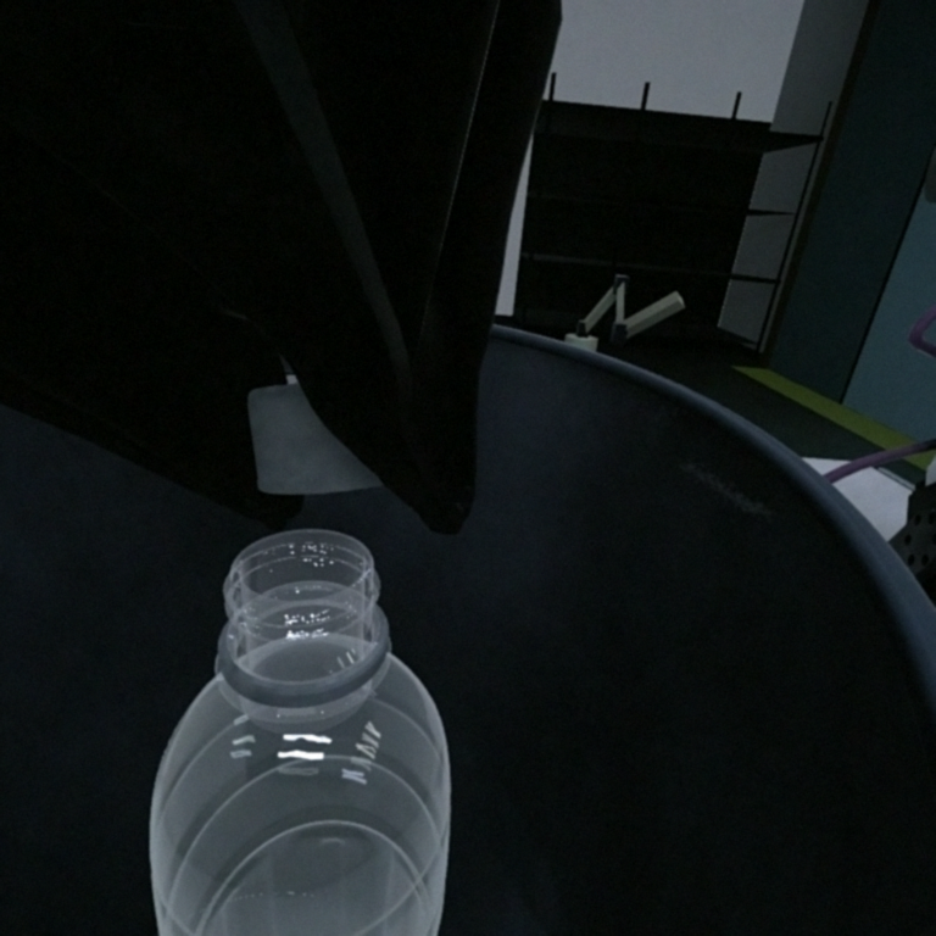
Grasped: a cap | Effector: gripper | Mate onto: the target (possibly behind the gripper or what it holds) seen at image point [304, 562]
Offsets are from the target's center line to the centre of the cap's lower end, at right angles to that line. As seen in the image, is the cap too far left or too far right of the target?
Too far right
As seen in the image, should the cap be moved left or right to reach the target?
Left
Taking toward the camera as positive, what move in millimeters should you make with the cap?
2.0 mm
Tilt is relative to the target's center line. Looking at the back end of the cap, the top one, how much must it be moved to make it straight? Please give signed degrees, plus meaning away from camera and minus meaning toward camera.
-17°
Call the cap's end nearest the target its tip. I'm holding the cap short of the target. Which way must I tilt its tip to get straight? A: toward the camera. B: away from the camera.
B
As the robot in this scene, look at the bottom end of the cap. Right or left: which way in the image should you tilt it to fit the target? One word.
left
